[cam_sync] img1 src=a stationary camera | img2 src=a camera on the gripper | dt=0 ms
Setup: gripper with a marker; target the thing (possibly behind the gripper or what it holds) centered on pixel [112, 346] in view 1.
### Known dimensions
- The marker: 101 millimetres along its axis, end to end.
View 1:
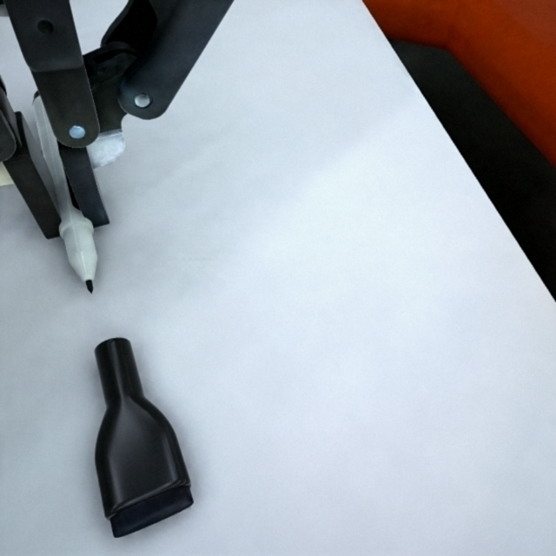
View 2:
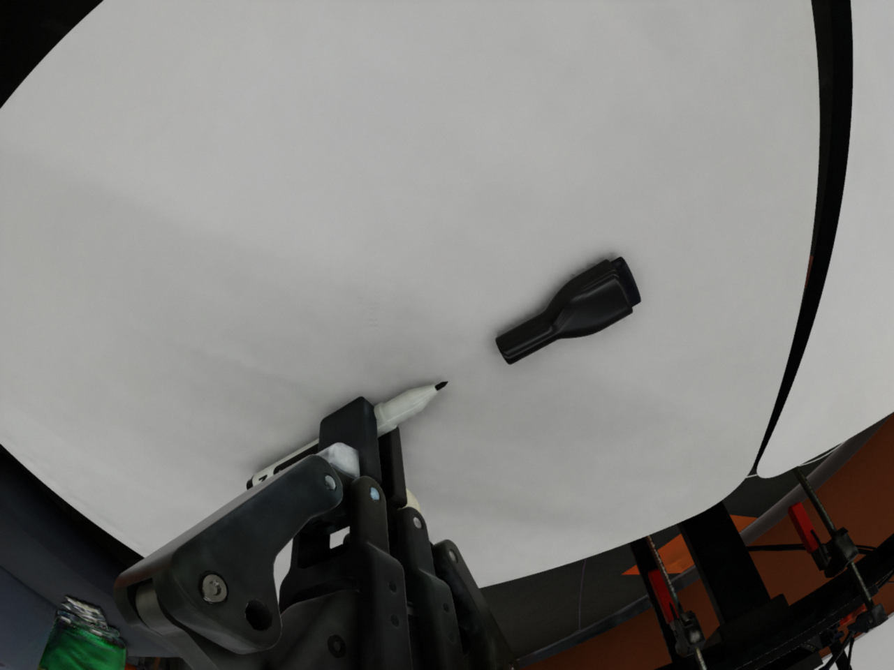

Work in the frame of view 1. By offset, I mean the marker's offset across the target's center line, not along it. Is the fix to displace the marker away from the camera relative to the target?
No
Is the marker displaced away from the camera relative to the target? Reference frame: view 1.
Yes
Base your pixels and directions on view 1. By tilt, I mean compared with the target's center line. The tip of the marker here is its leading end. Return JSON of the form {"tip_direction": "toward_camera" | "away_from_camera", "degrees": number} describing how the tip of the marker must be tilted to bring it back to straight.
{"tip_direction": "toward_camera", "degrees": 3}
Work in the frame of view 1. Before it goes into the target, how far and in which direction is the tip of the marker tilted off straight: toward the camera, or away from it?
3° away from the camera
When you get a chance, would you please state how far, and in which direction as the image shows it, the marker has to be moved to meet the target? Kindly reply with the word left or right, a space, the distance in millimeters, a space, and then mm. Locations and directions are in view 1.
right 2.3 mm
